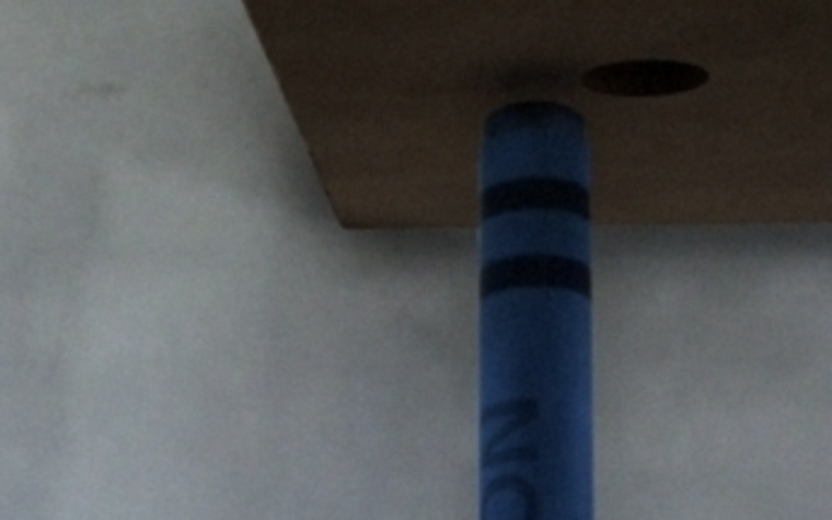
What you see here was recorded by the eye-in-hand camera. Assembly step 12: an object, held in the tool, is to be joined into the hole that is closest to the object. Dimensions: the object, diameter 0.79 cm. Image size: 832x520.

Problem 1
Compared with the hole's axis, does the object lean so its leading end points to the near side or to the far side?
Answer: far side

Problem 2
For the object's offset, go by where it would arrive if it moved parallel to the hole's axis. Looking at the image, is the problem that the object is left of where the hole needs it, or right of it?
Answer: It's left of it.

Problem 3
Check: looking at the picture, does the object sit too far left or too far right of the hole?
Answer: Too far left

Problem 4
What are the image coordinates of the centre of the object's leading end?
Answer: (533, 119)

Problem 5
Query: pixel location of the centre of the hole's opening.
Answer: (643, 78)

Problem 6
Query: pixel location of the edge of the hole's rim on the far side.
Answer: (642, 96)

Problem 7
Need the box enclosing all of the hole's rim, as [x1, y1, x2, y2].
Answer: [578, 59, 709, 96]

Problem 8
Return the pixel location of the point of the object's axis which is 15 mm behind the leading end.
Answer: (534, 315)

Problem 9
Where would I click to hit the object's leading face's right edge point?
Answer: (586, 117)

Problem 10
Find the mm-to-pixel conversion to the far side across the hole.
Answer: 4.0

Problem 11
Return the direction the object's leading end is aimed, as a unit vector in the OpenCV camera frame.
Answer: [0.04, -0.96, 0.29]

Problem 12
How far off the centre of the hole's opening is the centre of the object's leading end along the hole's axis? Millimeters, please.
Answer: 2.8 mm

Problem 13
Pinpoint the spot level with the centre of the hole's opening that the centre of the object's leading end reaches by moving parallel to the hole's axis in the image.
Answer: (534, 81)

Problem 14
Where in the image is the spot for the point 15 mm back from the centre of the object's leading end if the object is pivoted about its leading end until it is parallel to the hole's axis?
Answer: (531, 325)
